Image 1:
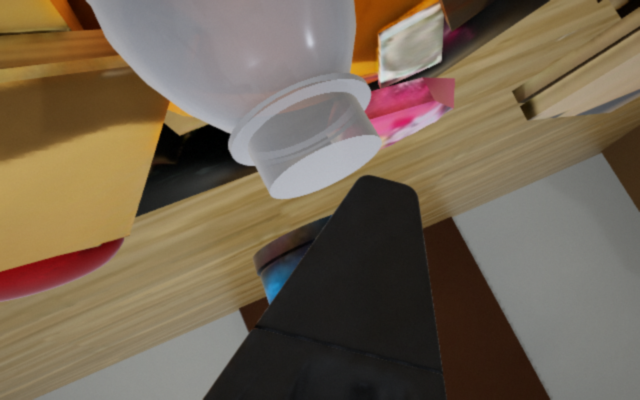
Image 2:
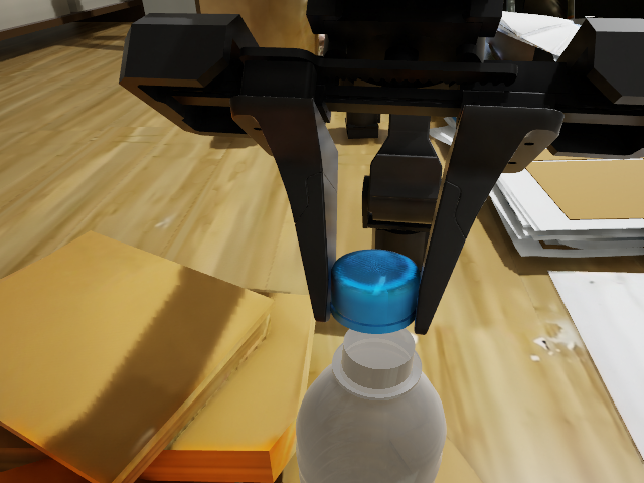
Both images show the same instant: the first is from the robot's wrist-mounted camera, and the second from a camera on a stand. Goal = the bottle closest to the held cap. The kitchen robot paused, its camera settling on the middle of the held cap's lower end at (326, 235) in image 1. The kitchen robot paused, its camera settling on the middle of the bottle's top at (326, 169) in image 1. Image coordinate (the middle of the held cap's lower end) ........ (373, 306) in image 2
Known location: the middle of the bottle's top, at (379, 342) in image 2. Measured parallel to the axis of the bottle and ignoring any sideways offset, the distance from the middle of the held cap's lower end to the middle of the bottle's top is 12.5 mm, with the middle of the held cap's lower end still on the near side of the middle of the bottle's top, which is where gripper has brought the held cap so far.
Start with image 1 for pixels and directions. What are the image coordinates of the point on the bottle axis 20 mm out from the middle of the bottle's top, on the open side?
(368, 254)
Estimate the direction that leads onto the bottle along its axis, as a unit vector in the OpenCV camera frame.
[-0.42, -0.87, 0.25]
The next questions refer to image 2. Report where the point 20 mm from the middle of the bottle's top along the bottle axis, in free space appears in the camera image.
(381, 300)
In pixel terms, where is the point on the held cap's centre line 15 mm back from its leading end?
(374, 271)
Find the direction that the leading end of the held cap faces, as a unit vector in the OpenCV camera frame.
[0.02, 0.89, 0.46]
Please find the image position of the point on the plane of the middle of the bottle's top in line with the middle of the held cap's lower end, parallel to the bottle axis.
(372, 331)
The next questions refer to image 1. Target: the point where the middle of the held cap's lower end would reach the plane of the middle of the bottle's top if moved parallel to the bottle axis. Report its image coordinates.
(301, 183)
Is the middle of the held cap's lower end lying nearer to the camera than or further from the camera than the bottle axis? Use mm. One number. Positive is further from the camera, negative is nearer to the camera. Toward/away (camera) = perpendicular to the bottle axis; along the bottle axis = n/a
+1.3
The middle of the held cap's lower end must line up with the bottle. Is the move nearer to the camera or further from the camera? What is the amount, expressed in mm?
Nearer, 1.3 mm
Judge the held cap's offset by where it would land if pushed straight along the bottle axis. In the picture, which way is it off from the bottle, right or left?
left
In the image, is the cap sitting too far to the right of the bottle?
No
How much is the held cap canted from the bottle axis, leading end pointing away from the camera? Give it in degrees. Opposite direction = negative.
+1
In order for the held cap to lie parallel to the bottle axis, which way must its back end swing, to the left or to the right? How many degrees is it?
Right, 5 degrees
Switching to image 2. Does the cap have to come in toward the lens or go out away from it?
in
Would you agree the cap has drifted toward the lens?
No
